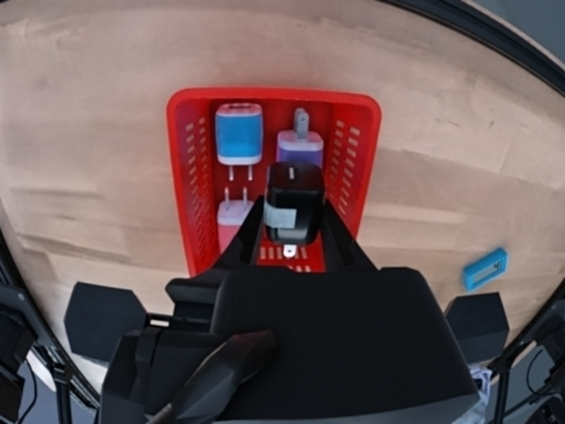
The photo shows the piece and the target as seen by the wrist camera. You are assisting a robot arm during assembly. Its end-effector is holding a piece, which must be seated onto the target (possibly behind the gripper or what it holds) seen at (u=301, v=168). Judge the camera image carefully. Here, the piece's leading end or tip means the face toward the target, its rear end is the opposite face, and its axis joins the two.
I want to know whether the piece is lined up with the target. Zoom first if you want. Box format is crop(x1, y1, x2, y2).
crop(190, 110, 340, 260)
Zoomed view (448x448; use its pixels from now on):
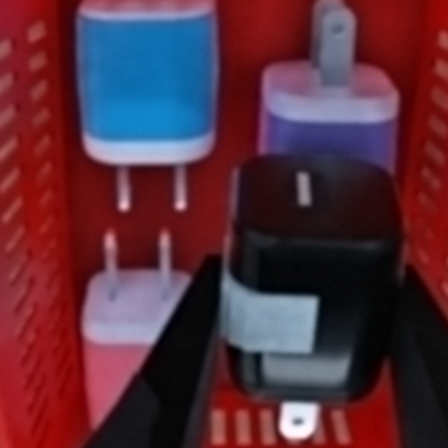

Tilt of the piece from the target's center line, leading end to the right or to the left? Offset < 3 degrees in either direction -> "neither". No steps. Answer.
right

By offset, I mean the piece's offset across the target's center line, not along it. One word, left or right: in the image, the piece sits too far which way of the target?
left

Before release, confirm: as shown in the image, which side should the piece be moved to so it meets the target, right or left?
Right

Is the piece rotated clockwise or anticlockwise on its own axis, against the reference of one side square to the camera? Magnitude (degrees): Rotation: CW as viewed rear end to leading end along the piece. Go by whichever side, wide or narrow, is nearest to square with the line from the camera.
8 degrees clockwise

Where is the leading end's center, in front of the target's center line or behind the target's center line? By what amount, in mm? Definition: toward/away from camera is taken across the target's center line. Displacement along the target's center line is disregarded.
8.0 mm behind

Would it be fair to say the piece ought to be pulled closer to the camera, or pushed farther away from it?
pulled

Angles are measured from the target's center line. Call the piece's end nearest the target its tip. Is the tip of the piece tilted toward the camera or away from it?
toward
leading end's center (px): [306, 232]
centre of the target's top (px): [333, 173]
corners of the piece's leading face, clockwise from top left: [251, 148], [375, 154], [354, 306], [243, 301]
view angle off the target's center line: 25 degrees
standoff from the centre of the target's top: 6.5 mm
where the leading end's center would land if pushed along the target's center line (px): [303, 217]
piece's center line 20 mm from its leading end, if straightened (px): [317, 282]
